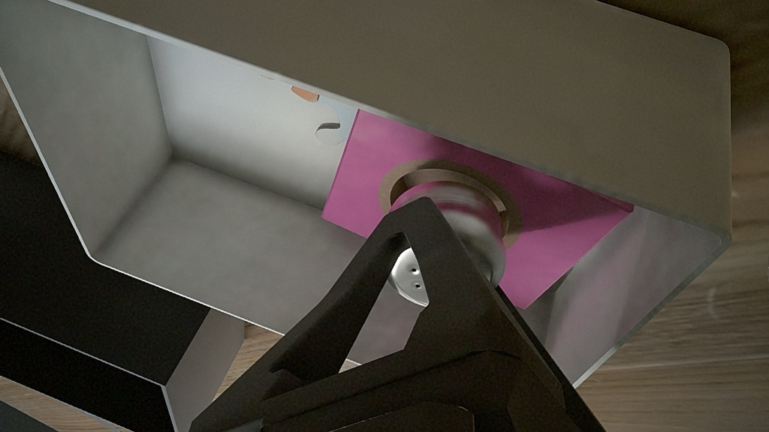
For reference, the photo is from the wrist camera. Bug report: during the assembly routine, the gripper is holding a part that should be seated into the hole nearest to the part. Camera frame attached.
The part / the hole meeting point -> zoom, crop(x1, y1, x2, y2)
crop(320, 70, 550, 300)
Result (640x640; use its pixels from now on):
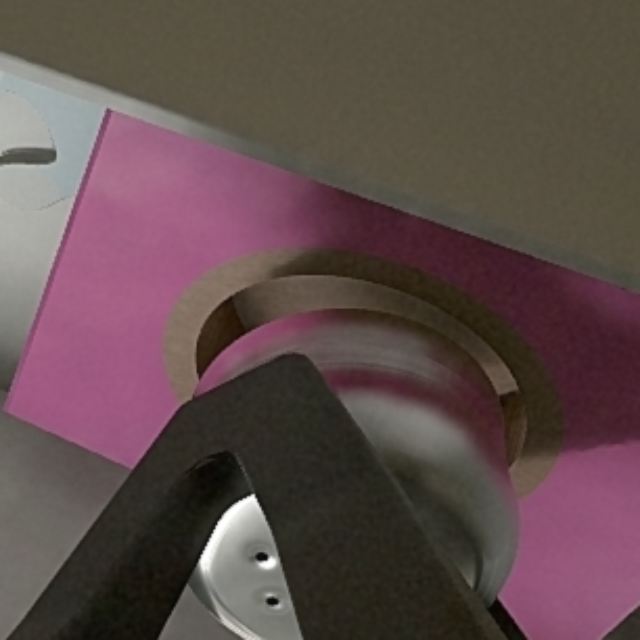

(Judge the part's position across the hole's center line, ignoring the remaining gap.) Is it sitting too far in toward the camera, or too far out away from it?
Too far in toward the camera

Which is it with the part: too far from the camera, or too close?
Too close to the camera, 1.9 mm.

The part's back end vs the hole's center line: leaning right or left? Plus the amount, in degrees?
right, 12°

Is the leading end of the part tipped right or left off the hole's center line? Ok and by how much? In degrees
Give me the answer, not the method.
left, 12°

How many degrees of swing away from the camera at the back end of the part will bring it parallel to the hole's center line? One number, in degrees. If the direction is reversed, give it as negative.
14

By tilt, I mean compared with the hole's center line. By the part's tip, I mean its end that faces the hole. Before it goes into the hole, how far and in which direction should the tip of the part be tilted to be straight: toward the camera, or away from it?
14° toward the camera

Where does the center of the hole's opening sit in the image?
(356, 397)

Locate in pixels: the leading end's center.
(344, 433)

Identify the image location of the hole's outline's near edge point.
(394, 289)

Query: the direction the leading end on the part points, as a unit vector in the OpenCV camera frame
[0.08, -0.64, 0.77]

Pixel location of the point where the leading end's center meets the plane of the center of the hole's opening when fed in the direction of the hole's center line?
(360, 387)
